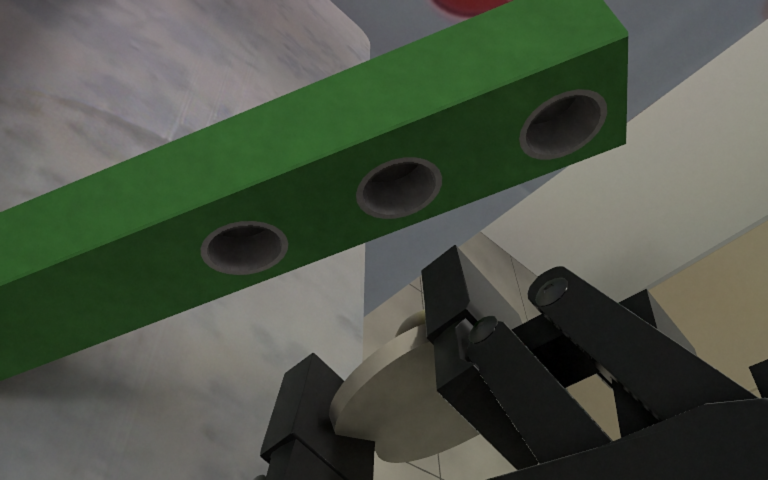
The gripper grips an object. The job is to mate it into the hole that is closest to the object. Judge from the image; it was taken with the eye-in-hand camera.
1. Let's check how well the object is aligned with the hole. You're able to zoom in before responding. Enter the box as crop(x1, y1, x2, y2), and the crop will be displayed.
crop(230, 100, 570, 440)
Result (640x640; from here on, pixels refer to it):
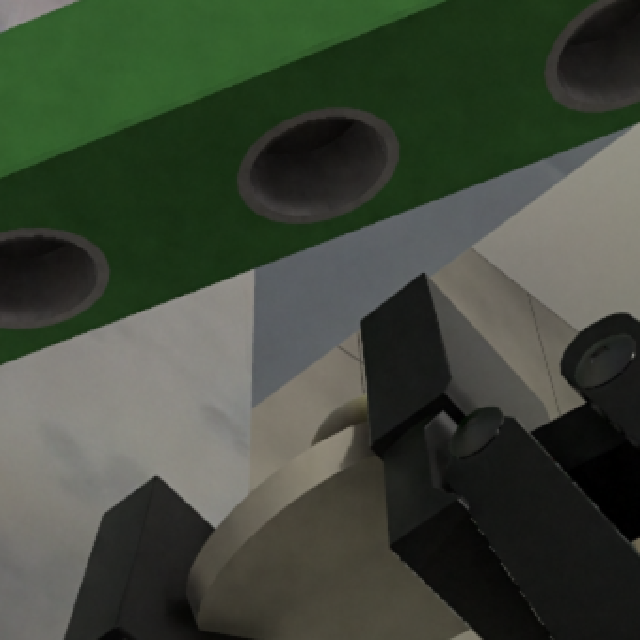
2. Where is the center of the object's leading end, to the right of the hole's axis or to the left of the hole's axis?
Left
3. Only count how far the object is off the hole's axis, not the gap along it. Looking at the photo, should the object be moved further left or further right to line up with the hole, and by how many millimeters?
Further right, 3.8 mm
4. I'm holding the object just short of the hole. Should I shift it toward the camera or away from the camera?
I should shift it toward the camera.
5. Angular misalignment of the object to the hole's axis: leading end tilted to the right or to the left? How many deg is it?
8 degrees left
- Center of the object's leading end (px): (357, 414)
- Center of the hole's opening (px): (319, 168)
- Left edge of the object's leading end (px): (308, 436)
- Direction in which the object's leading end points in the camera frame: [-0.36, -0.72, 0.59]
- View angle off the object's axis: 62 degrees
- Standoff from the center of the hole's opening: 25.3 mm
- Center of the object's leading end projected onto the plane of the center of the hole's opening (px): (299, 221)
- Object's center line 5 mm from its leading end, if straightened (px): (371, 458)
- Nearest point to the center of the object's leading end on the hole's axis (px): (383, 365)
